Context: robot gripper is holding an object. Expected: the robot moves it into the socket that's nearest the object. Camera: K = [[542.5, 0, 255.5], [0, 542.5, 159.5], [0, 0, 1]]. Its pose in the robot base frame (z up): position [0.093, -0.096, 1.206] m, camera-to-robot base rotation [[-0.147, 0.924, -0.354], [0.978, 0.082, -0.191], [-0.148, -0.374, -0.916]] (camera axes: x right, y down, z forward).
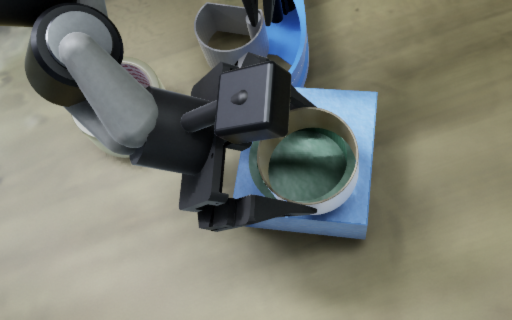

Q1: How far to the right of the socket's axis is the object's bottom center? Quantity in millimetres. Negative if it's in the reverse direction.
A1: 7.4
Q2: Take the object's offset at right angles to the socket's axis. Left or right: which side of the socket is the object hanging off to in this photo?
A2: right
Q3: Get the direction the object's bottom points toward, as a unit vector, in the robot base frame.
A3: [-0.12, 0.01, -0.99]
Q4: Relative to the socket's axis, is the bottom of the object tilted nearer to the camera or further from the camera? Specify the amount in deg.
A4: further, 7°
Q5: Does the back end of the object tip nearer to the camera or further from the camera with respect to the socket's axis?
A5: nearer
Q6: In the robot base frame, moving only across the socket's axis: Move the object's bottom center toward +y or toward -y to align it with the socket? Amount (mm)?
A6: -y, 11.1 mm
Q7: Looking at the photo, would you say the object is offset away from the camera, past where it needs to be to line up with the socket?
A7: No
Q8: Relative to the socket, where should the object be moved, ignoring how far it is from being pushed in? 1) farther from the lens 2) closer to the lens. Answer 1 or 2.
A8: 1
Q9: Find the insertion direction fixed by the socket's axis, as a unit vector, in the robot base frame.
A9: [0.00, 0.00, -1.00]
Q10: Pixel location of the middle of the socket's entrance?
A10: (301, 157)
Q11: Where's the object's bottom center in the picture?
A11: (311, 169)
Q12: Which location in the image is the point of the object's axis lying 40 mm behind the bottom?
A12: (307, 157)
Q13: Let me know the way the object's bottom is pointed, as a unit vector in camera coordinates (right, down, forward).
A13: [0.18, 0.26, 0.95]
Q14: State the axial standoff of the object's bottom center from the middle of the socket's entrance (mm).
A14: 5.9 mm
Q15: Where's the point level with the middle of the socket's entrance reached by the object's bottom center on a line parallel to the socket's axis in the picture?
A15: (312, 171)
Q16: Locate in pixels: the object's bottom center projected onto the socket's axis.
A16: (300, 155)
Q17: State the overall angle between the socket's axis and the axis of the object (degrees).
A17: 7°
